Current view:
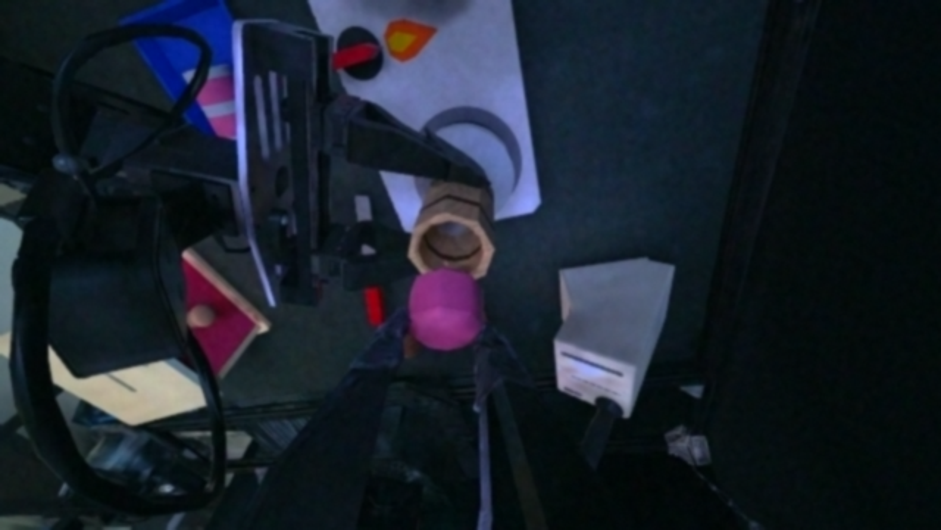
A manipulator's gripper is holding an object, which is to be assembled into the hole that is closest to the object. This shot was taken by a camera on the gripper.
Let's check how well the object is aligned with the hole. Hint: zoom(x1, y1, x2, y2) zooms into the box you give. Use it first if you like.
zoom(330, 100, 570, 340)
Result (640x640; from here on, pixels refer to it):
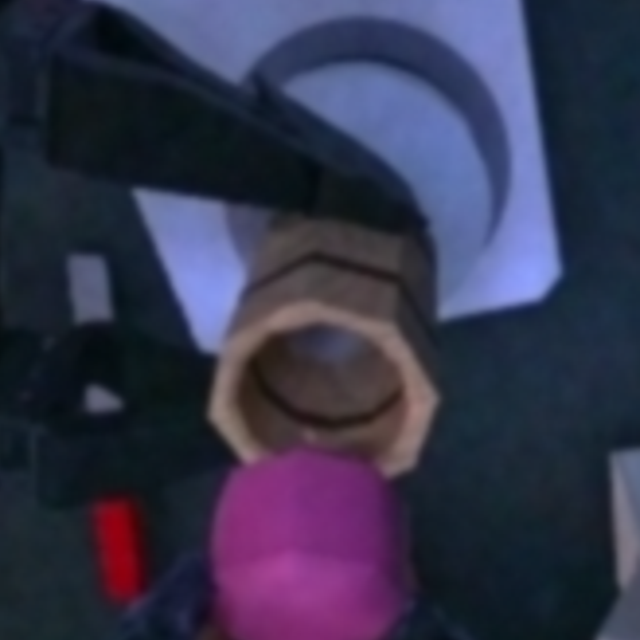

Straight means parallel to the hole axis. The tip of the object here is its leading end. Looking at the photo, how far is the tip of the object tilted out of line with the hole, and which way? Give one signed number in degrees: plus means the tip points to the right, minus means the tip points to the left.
-5°

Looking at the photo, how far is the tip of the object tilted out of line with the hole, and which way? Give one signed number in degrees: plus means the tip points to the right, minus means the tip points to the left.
-5°

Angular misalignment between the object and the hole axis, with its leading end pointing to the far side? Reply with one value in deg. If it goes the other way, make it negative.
-15

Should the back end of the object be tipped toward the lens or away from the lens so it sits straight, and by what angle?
Toward the lens, 15°

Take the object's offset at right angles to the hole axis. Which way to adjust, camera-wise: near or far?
Far.

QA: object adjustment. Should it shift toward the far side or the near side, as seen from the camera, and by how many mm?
Far side, 10 mm

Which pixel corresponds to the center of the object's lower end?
(313, 485)

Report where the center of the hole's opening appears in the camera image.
(322, 406)

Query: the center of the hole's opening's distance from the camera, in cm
17.1 cm

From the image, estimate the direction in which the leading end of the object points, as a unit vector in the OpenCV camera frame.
[0.01, -0.78, 0.63]

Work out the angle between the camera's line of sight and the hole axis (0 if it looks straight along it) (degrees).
34°

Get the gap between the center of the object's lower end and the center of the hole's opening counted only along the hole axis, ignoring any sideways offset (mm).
36 mm

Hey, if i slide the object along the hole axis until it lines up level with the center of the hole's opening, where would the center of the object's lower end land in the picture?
(335, 363)
